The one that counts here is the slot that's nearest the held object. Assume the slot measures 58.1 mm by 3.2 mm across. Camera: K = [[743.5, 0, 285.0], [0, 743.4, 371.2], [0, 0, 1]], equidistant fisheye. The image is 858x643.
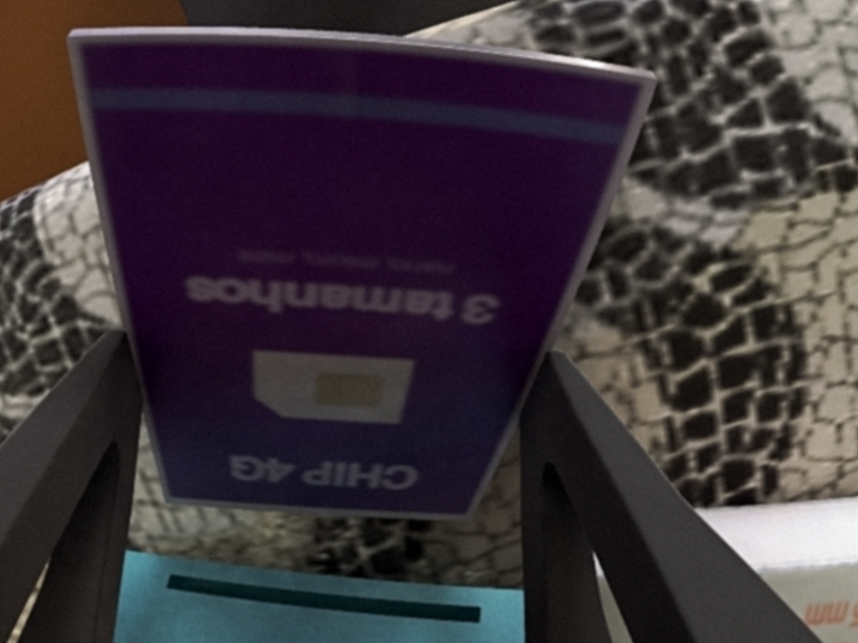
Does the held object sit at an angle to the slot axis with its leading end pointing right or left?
Left
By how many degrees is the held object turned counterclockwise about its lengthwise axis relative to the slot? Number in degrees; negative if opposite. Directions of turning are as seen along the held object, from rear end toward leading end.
8
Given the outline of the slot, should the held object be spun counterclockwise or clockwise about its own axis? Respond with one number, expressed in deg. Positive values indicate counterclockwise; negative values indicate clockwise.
-8
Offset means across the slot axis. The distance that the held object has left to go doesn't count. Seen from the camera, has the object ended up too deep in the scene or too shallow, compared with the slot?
Too deep
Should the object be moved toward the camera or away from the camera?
toward the camera
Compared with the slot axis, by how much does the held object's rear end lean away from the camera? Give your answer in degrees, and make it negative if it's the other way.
-10
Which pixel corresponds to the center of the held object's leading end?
[318, 510]
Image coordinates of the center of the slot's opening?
[317, 600]
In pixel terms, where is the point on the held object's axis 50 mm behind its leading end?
[339, 331]
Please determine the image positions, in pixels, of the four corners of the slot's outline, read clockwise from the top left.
[170, 574], [480, 606], [479, 622], [165, 588]
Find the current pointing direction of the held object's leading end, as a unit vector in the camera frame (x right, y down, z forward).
[-0.02, 0.61, 0.79]
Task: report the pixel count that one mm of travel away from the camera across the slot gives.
4.8
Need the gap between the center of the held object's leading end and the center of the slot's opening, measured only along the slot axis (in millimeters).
6.4 mm
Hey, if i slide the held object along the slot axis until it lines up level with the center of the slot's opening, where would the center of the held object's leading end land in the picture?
[323, 529]
